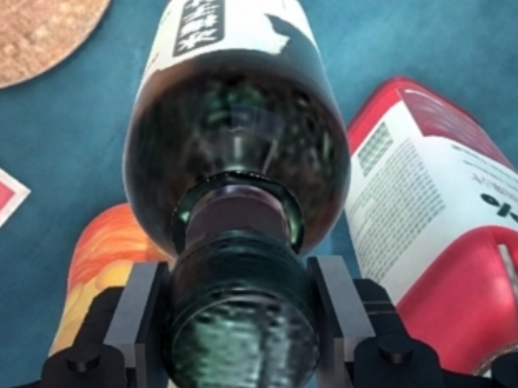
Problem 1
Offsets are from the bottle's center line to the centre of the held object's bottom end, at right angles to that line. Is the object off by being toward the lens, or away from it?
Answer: Toward the lens, 3.2 mm.
